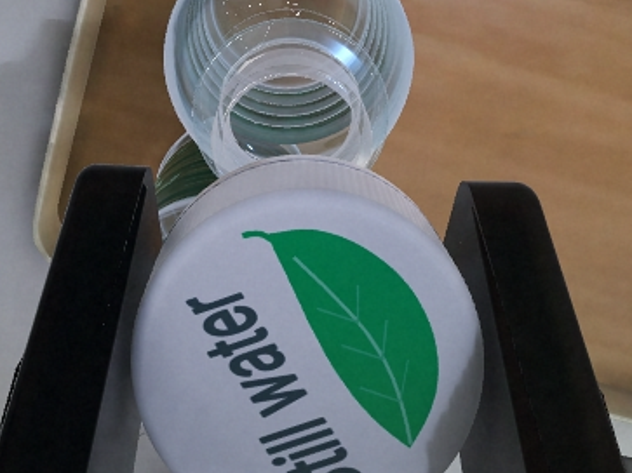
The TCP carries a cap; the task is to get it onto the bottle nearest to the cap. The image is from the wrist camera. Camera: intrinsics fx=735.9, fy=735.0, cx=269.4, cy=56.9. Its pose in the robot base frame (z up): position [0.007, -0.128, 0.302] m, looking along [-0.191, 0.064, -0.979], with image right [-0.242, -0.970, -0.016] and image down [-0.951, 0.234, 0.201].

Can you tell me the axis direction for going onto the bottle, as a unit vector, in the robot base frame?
[0.00, 0.00, -1.00]
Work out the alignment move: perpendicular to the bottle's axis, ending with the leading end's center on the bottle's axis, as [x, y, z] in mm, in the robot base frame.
[5.9, -0.7, 0.0]
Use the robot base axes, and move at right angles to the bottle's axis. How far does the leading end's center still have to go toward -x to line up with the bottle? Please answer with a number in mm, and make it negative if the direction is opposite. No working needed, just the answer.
-6
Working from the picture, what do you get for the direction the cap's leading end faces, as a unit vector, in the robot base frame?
[-0.16, 0.04, -0.99]
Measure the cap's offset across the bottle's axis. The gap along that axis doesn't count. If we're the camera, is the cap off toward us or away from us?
away from us
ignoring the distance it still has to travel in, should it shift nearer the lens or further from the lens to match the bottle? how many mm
nearer the lens, 6 mm
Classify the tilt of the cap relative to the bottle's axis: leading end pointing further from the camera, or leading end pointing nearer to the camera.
Further
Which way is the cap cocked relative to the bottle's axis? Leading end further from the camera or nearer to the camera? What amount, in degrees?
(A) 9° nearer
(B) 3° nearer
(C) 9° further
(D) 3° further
C
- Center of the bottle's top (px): [291, 144]
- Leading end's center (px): [301, 303]
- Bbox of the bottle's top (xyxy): [209, 64, 373, 220]
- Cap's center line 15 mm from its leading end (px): [307, 366]
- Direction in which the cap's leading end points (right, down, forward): [0.01, -0.04, 1.00]
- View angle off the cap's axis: 21°
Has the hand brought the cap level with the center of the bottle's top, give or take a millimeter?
No
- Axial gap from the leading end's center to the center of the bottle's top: 37 mm
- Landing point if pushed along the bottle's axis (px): [295, 180]
